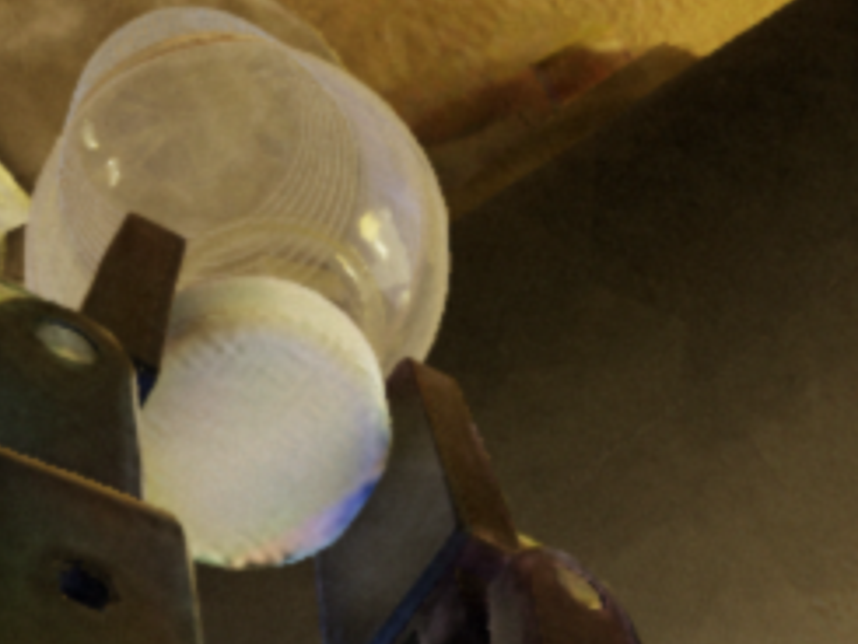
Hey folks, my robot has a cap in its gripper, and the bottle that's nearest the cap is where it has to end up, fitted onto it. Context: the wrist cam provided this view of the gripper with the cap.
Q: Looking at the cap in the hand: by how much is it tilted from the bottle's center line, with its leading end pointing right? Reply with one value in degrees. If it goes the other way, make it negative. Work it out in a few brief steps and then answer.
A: Leading end at [245, 405]
10 mm back along its center line: [245, 448]
If it were straight, that would be at [257, 447]
The difference has a component of 11.6 px left
At about 10.27 px/mm, that's 11.6 / 10.27 = 1.1 mm
Its back end leans asin(1.1 / 10) = 6° that way, so its leading end points right
Final answer: 6

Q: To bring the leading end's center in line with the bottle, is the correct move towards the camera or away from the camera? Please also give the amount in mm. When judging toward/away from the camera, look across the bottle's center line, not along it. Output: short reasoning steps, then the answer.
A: Leading end at [245, 405], bottle at [281, 371]
Gap along the axis ≈ 9.7 mm
Pushed straight on, it lands at [236, 371]
Its miss has a component of 14.1 px towards the camera
Scale that way ≈ 8.06 px/mm
Offset = 14.1 / 8.06 = 1.7 mm
Final answer: Away, 1.7 mm

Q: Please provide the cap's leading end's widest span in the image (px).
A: 275 px

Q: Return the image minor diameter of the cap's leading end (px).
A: 249 px

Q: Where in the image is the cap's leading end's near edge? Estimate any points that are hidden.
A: [203, 279]

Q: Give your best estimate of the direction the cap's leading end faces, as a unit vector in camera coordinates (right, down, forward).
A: [-0.05, -0.38, 0.92]
